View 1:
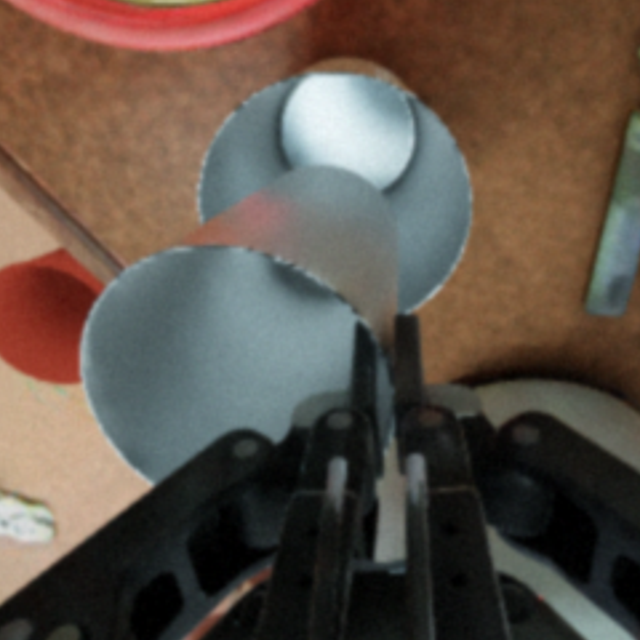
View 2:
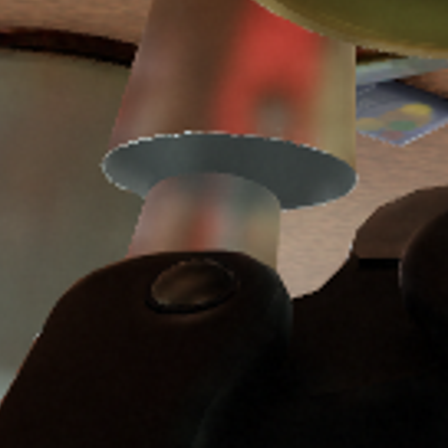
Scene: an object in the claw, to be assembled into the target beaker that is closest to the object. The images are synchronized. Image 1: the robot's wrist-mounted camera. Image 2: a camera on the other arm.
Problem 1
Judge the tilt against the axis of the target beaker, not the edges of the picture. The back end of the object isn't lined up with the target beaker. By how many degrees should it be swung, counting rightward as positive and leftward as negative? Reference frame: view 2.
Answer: +3°
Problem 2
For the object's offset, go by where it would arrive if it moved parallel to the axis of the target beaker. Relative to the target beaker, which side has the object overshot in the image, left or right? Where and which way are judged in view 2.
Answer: Left
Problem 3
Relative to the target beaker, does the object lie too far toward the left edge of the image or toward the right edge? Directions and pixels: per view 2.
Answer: It lies too far toward the left edge.
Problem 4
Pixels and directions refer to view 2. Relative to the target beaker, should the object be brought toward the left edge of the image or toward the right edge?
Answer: It should be brought toward the right edge.
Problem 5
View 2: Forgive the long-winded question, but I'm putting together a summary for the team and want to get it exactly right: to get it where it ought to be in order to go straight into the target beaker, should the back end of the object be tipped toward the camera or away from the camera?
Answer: Away
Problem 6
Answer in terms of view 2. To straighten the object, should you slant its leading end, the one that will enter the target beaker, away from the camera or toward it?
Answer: toward
